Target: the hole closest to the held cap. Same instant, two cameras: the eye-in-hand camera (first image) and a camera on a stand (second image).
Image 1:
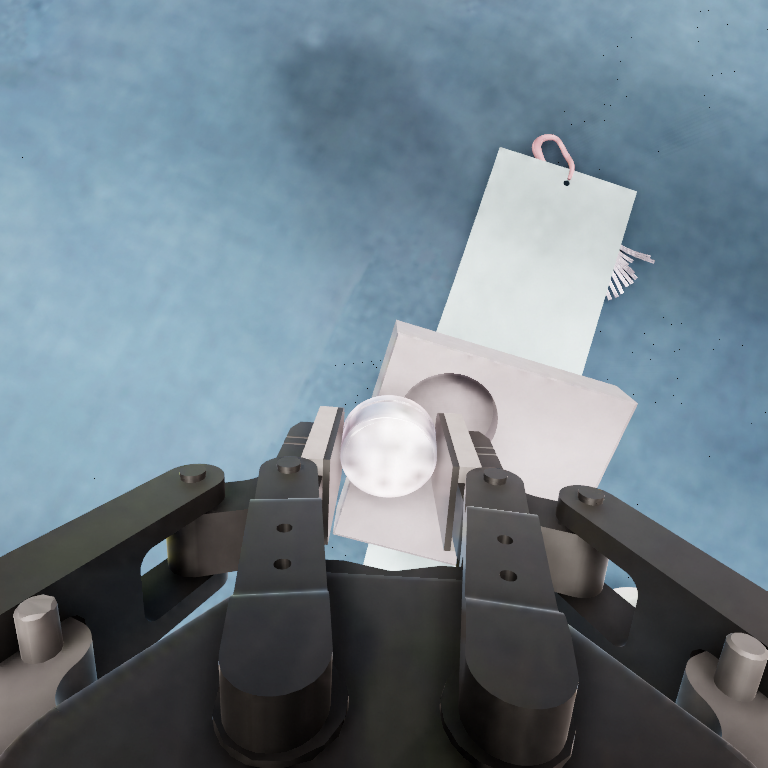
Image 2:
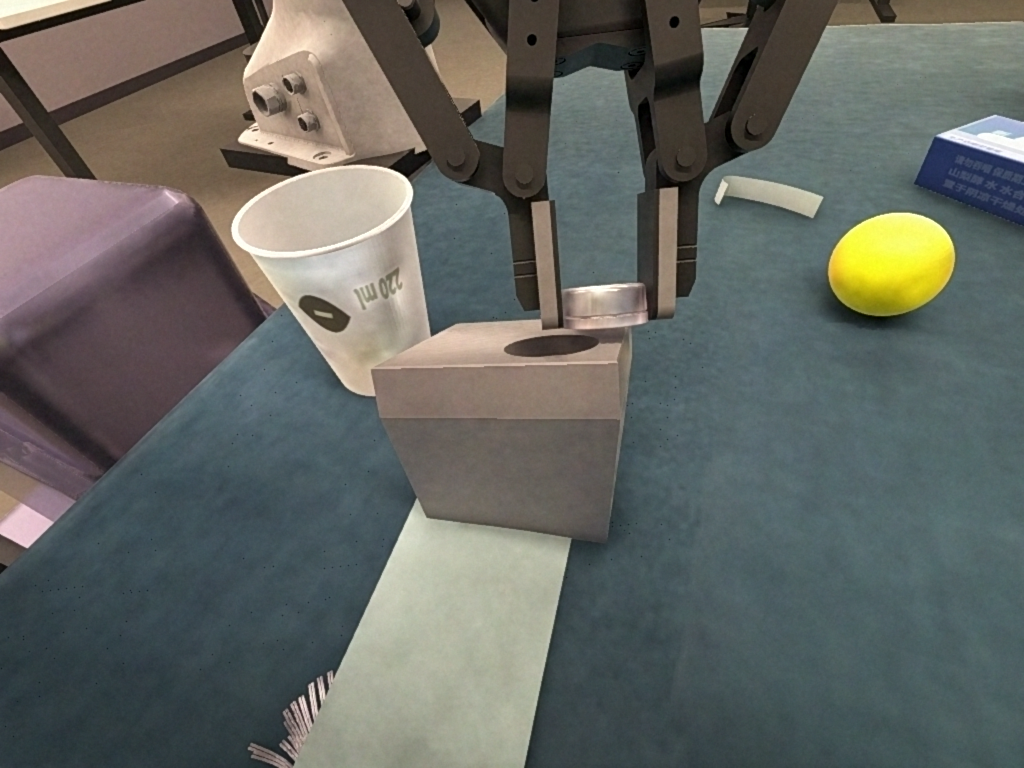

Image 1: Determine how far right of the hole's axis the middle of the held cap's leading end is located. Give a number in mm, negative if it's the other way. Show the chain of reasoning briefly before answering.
Leading end at (388, 437), hole at (447, 421)
Gap along the axis ≈ 4.2 mm
Pushed straight in, it lands at (388, 431)
Its miss has a component of 59.4 px left
Scale that way ≈ 3.32 px/mm
Offset = 59.4 / 3.32 = 17.9 mm
=> -17.9
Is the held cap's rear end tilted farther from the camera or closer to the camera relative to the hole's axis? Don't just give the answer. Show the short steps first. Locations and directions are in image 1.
Leading end at (388, 437)
10 mm back along its center line: (388, 455)
If it were straight, that would be at (389, 452)
The difference has a component of 3.1 px farther from the camera
At about 3.26 px/mm, that's 3.1 / 3.26 = 1.0 mm
Its rear end leans asin(1.0 / 10) = 6° that way, so its leading end points closer to the camera
=> farther
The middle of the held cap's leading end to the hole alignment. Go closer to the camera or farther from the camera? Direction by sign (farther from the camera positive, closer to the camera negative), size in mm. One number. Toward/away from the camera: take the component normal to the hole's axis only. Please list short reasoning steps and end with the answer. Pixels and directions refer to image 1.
Image 1: leading end at (388, 437), hole at (447, 421)
Image 2: leading end at (603, 324), hole at (550, 344)
Let g be the gap along the axis, d the offset away from image 1's camera, and s the offset to the right in image 1
s ≈ -17.9 mm
In image 1 it looks 0.0 mm out along the axis: 0.4 g + 0.91 d + 0.12 s = 0.0
In image 2 it looks 5.1 mm out along the axis: 0.98 g + 0.21 d - 0.05 s = 5.1
Solving: g = 4.2 mm, d = 0.5 mm
=> -0.5
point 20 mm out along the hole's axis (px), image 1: (455, 450)
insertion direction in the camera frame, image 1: [0.00, -0.32, 0.95]
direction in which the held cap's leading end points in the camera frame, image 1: [0.02, -0.42, 0.91]
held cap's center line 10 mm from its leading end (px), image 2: (601, 293)
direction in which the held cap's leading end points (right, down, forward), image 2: [0.09, 0.98, 0.19]
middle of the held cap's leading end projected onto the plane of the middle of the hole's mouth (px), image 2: (603, 337)
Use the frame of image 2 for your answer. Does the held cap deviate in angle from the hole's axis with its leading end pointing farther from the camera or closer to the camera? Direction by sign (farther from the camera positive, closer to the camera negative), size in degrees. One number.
-6
